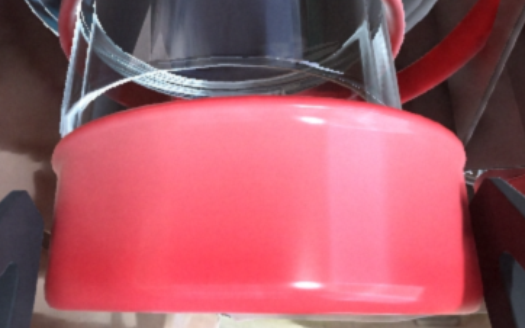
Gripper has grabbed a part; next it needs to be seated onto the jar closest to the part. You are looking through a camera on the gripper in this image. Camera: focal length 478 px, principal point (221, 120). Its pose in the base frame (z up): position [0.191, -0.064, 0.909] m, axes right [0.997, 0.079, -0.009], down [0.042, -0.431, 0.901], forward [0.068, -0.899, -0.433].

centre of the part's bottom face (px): (253, 172)
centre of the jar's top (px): (230, 150)
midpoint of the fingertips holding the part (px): (251, 199)
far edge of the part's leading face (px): (250, 208)
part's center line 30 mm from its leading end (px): (254, 282)
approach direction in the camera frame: [0.01, -0.90, 0.43]
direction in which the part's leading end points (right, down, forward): [0.01, -0.93, 0.36]
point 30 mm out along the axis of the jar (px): (229, 252)
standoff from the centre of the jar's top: 7.8 mm
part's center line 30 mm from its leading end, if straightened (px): (255, 281)
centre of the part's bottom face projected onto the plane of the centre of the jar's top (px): (252, 147)

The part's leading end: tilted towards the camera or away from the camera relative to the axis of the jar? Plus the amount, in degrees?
towards, 4°

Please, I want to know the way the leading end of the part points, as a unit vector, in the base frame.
[-0.01, 0.08, -1.00]

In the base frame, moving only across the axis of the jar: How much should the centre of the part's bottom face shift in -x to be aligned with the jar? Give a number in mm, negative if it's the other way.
6.4

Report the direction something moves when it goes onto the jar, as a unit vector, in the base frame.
[0.00, 0.00, -1.00]

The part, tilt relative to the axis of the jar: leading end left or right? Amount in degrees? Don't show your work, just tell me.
0°
